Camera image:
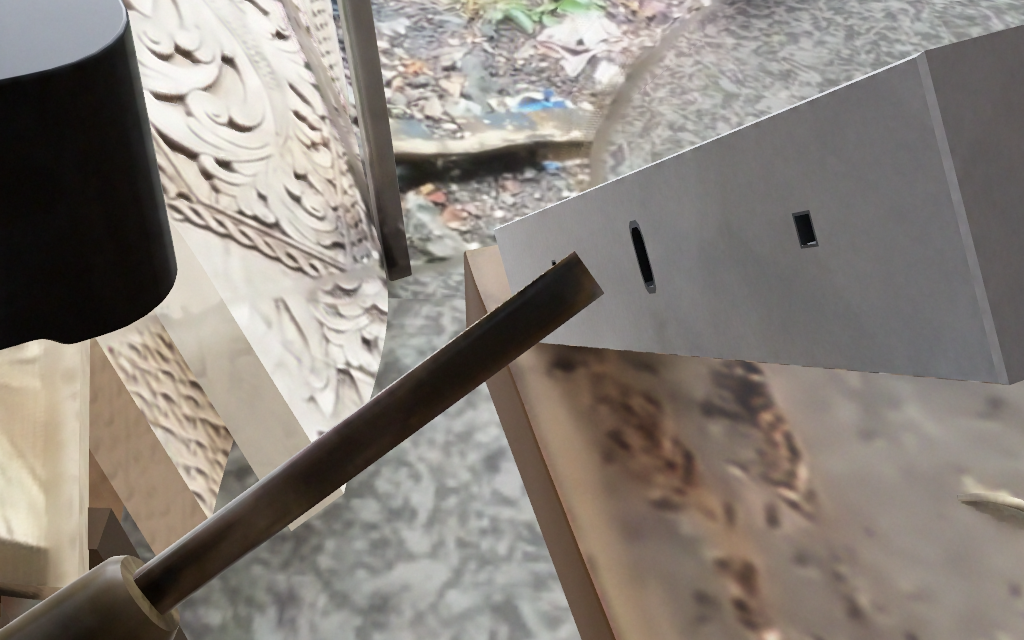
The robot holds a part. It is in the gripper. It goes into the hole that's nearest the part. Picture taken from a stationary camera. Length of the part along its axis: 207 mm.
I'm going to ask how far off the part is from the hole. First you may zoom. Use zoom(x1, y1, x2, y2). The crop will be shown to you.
zoom(450, 140, 740, 430)
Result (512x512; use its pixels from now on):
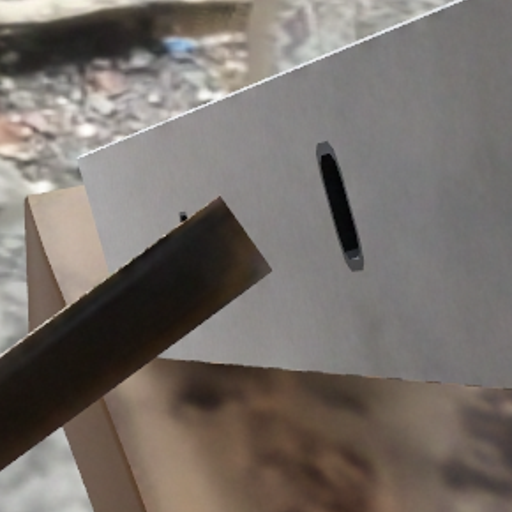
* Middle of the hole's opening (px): [339, 206]
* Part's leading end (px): [246, 233]
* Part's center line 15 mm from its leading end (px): [119, 325]
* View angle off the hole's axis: 71°
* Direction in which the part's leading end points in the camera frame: [0.81, -0.59, 0.05]
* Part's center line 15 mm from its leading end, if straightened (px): [98, 276]
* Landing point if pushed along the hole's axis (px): [339, 205]
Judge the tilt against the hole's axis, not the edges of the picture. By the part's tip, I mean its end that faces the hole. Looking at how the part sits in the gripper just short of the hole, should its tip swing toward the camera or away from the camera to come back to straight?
Its tip should swing 9° away from the camera.
